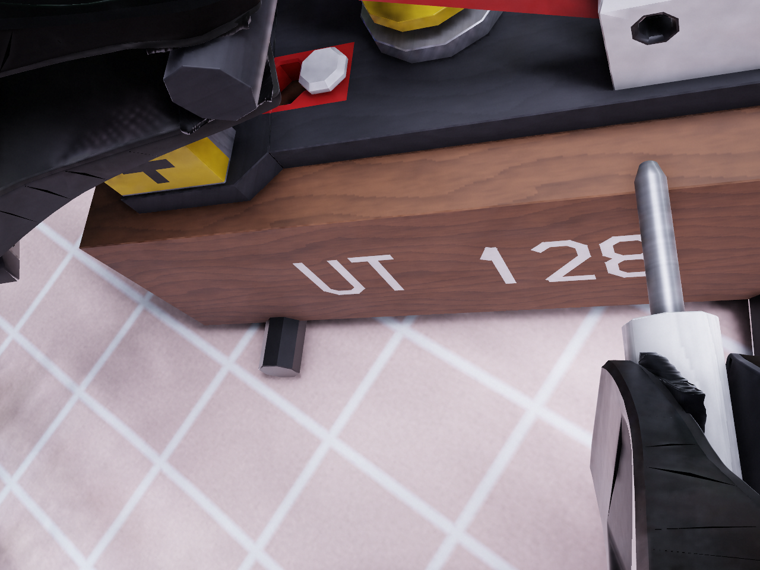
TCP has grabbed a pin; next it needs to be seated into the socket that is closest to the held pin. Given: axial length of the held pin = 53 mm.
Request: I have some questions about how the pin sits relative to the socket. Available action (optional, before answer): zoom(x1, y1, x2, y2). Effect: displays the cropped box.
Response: zoom(340, 0, 760, 420)
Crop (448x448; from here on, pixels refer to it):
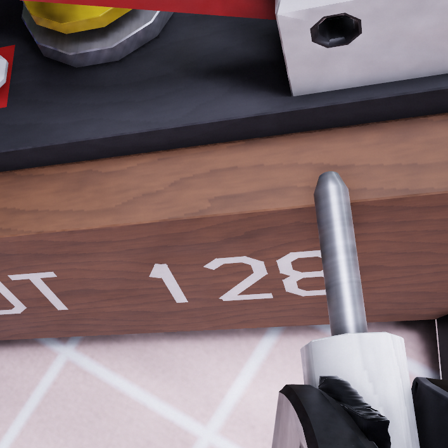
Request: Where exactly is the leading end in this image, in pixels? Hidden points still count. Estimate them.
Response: (328, 173)
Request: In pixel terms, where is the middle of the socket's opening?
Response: (335, 30)
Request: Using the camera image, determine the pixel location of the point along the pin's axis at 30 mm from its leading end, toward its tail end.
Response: (354, 368)
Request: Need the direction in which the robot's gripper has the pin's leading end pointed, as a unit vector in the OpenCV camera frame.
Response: [-0.03, -0.97, 0.25]
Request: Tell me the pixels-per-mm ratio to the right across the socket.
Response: 6.4
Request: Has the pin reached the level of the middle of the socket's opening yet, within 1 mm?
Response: No
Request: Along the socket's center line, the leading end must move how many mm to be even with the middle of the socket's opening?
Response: 29.2 mm
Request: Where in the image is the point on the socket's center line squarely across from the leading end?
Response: (342, 181)
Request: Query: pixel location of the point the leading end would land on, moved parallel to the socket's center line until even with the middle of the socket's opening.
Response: (322, 21)
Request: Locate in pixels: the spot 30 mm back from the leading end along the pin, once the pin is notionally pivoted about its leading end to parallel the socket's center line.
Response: (335, 360)
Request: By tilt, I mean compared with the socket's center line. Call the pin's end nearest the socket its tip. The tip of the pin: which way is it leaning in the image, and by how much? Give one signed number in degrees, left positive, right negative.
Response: 5°
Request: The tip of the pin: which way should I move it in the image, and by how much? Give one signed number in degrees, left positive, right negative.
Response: -5°
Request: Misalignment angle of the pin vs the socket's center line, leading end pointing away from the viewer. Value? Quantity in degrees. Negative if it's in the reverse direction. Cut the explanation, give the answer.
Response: -10
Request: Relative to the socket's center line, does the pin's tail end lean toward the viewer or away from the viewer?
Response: Away
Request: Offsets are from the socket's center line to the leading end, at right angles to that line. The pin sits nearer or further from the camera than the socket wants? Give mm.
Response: Nearer, 2.7 mm.
